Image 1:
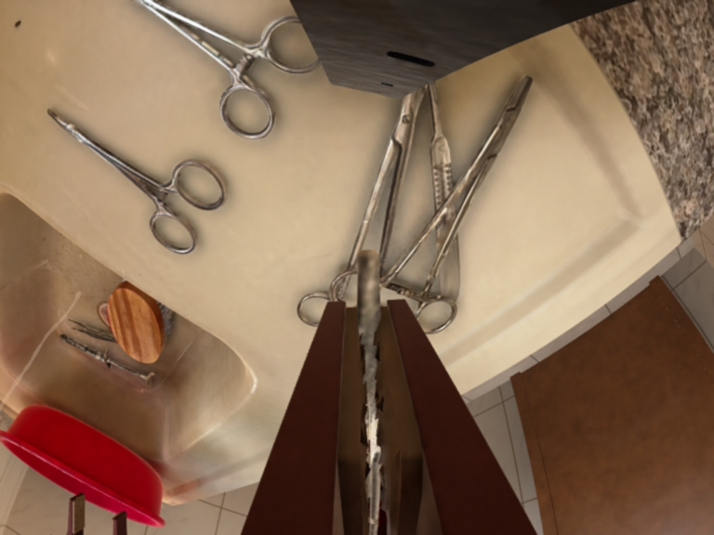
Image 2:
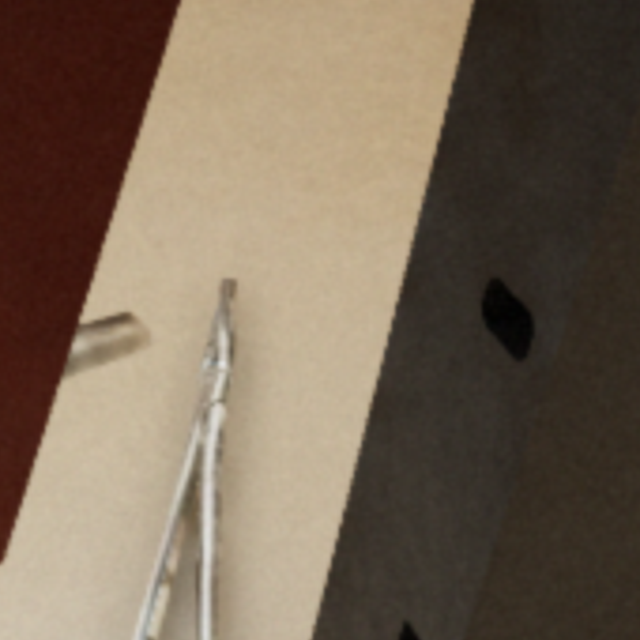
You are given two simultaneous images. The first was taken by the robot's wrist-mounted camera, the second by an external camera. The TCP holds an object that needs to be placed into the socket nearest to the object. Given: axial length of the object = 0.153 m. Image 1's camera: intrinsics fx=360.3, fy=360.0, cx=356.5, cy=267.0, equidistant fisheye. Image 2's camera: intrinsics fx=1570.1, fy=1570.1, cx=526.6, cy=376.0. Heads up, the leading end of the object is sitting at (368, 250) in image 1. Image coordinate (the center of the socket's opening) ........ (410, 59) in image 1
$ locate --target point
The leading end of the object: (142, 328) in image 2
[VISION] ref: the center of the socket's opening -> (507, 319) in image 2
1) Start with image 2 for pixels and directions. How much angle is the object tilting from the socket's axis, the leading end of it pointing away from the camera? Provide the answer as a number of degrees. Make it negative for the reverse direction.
8
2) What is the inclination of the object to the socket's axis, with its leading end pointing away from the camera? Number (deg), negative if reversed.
8
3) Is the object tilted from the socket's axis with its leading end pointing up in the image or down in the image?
up
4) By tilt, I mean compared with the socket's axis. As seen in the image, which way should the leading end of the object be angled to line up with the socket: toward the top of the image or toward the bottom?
bottom
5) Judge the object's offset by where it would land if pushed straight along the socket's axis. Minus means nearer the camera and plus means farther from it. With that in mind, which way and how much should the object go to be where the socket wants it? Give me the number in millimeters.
+1.4 mm
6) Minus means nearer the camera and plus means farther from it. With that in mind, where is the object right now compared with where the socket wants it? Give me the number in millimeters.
-1.4 mm
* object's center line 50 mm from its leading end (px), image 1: (369, 448)
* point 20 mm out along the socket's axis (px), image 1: (379, 190)
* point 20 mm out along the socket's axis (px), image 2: (262, 342)
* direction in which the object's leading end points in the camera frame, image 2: [0.70, -0.30, 0.64]
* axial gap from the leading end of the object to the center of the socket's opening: 28.8 mm
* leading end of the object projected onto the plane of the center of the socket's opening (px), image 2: (515, 295)
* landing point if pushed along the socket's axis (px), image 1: (414, 56)
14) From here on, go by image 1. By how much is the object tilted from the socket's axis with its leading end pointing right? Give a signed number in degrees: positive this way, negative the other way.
-13
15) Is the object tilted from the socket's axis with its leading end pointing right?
no
